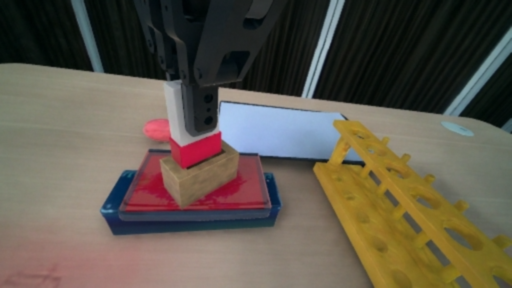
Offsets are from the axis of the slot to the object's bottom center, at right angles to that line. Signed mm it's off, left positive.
3.6 mm

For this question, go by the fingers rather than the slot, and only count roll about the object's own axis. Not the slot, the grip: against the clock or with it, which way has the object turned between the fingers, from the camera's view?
against
